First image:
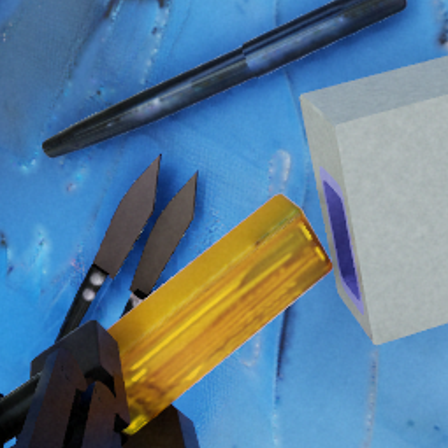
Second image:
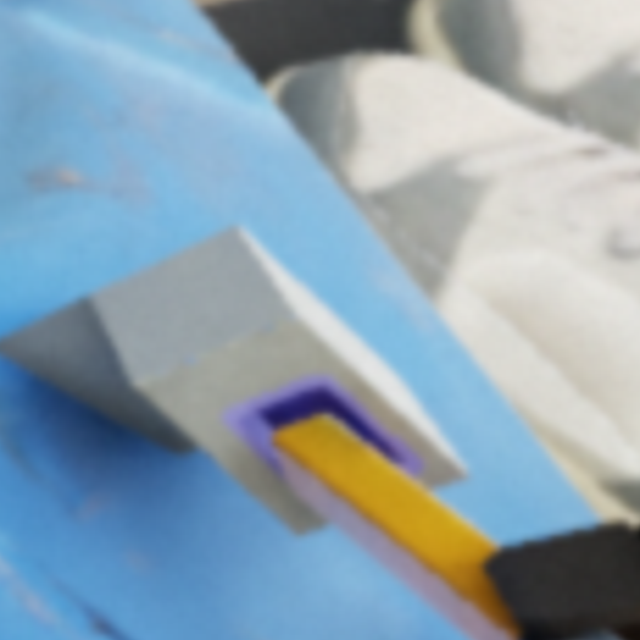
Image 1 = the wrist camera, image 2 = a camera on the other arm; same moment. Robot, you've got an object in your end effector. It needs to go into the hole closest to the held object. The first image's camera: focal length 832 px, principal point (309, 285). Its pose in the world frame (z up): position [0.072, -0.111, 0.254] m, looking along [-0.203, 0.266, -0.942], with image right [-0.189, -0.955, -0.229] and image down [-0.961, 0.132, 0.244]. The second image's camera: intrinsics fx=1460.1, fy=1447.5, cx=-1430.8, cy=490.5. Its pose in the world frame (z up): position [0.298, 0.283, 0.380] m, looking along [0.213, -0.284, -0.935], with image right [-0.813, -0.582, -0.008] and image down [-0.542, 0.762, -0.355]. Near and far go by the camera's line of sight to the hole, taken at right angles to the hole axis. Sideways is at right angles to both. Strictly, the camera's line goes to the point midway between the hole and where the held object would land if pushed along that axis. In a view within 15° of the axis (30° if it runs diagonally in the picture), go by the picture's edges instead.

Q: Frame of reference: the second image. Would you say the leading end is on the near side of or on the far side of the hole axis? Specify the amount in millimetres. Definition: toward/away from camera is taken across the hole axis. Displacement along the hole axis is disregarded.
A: near side, 4.1 mm

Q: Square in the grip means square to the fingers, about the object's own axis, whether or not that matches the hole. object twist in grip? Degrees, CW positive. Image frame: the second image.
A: +8°

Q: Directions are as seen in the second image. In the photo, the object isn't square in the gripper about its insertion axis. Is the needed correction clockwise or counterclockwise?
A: Counterclockwise

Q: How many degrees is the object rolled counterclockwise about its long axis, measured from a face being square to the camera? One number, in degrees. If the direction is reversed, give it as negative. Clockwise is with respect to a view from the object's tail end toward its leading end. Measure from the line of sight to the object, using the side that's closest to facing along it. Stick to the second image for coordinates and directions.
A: -15

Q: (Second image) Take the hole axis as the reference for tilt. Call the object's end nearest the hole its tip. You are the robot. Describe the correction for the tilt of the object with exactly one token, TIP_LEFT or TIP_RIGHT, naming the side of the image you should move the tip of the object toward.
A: TIP_RIGHT

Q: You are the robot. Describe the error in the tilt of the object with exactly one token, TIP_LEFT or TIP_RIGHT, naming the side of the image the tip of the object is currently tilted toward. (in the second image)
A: TIP_LEFT

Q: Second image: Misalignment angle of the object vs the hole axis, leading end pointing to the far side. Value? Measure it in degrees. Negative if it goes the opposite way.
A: -18

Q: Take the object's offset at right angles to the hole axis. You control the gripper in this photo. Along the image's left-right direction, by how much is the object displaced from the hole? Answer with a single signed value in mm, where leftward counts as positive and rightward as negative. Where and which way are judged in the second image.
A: +2.8 mm

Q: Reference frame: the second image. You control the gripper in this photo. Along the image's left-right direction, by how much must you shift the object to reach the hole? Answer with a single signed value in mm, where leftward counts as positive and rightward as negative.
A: -2.8 mm

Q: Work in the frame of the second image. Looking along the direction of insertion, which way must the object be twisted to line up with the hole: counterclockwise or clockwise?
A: counterclockwise

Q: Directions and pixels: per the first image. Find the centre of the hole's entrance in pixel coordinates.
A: (341, 240)

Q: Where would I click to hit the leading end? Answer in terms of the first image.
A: (309, 229)

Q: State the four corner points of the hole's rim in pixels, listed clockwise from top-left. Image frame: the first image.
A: (322, 177), (341, 198), (361, 304), (341, 278)

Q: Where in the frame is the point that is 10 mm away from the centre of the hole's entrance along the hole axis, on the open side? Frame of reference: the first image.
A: (303, 252)

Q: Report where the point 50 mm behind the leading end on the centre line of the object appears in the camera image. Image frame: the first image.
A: (147, 361)

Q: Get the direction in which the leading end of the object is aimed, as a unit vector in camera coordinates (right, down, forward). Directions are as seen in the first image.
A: [0.76, -0.63, 0.14]

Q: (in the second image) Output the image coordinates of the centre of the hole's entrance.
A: (321, 441)

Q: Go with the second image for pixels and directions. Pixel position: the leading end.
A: (305, 449)

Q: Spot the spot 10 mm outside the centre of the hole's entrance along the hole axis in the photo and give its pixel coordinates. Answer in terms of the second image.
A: (335, 464)

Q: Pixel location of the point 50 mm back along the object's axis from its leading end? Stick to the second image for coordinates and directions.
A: (492, 600)

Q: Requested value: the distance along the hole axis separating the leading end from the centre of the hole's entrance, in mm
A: 7.0 mm

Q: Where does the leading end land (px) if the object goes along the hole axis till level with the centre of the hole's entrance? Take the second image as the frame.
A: (296, 433)

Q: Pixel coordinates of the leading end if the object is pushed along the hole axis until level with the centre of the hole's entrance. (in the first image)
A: (336, 221)

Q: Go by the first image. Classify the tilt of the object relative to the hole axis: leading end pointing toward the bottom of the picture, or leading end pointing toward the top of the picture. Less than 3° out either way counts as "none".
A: up

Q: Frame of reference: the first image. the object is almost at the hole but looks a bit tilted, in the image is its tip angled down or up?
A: its tip is angled up.

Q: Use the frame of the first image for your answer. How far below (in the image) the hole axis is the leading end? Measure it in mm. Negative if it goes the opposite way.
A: -4.9

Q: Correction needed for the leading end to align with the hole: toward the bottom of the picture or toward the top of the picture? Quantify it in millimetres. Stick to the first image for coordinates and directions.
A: down, 4.9 mm
